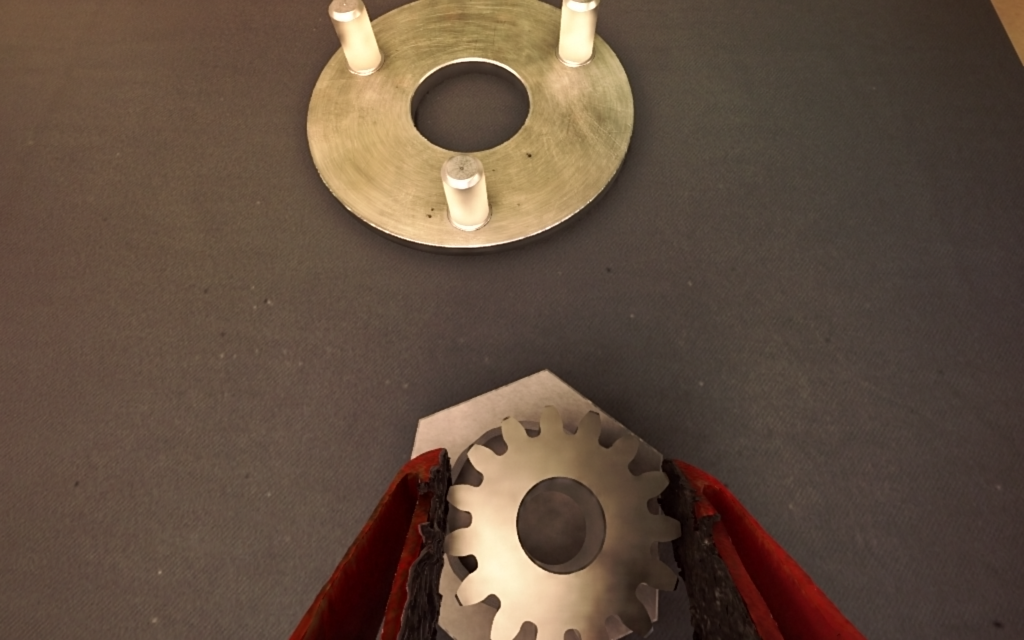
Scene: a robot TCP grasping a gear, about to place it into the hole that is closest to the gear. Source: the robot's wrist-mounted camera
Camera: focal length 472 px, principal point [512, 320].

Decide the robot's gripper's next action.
Swing the gear's tail end 4.2 degrees down in the image, pivoting on its leading end. Move the gear 4.9 mm left and 2.8 mm up in the image. Then guide it straight in.
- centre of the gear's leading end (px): [552, 527]
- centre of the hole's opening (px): [529, 512]
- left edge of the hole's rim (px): [438, 512]
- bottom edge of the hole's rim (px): [530, 618]
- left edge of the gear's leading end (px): [457, 527]
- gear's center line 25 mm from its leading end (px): [560, 523]
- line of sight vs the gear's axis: 3.7 degrees
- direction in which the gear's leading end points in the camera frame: [0.02, 0.42, 0.91]
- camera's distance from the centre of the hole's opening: 12.3 cm
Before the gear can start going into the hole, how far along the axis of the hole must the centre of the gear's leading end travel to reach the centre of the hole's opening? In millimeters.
Hard to tell when looking along the axis: about 0 to 14 mm. A look from the side would help.
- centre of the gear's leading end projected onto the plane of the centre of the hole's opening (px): [550, 525]
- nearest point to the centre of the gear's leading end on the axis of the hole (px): [530, 513]
